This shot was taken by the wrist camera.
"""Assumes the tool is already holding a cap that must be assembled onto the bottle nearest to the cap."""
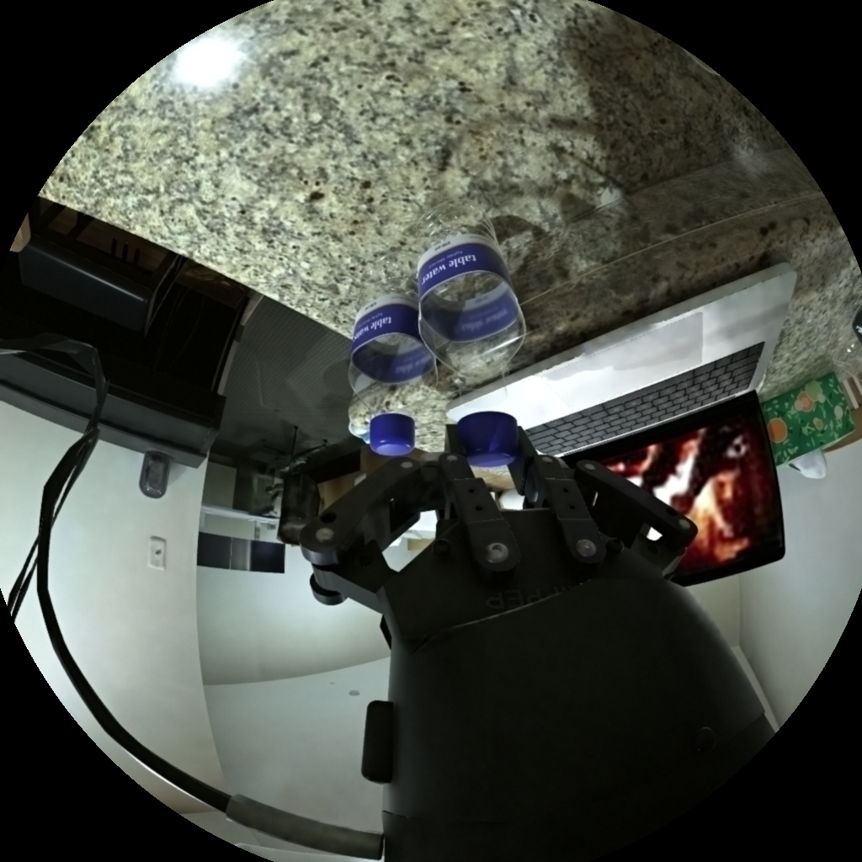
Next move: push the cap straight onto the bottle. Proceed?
Not yet. Swing the cap's rear end 4° right, pivoting on its leading end. Shift the cap 2.1 mm to the near side. Then guide it straight on.
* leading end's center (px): [487, 423]
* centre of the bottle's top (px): [483, 397]
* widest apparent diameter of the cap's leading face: 60 px
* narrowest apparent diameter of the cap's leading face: 24 px
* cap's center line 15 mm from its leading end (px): [488, 451]
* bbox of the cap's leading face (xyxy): [457, 410, 517, 435]
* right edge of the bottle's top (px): [507, 394]
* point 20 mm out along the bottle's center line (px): [488, 432]
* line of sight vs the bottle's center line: 62°
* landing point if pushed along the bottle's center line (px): [484, 399]
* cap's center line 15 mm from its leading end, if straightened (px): [490, 451]
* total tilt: 4°
